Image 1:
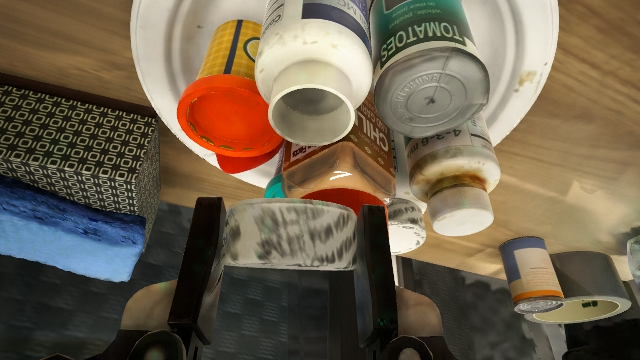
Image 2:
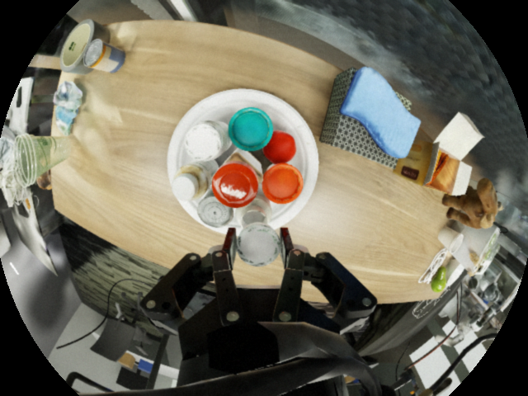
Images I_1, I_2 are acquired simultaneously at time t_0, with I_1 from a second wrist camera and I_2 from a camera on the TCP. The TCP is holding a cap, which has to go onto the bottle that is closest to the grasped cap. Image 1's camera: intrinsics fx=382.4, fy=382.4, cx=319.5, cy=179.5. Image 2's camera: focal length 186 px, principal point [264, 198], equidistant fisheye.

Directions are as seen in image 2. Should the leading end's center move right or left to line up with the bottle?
Left

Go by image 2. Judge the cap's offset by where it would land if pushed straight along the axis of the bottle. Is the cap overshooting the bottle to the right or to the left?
right

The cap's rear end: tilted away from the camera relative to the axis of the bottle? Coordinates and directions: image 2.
No

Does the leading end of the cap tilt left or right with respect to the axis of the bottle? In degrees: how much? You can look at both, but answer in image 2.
0°

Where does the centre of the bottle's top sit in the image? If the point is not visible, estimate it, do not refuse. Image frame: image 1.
[311, 118]

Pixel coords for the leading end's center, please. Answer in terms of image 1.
[293, 209]

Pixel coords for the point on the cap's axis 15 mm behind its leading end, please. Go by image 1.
[290, 260]

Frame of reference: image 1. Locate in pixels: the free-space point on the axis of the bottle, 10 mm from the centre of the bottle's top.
[310, 139]

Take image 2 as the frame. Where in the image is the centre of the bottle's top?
[253, 222]

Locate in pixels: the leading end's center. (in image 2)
[258, 241]

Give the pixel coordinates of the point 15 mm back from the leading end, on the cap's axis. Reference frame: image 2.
[258, 245]

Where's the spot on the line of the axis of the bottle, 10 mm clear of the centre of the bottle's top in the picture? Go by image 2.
[253, 226]

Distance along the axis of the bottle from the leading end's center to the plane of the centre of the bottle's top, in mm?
38.1 mm

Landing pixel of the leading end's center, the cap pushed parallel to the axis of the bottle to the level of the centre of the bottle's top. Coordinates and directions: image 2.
[257, 222]

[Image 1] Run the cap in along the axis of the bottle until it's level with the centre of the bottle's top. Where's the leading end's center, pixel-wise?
[299, 117]
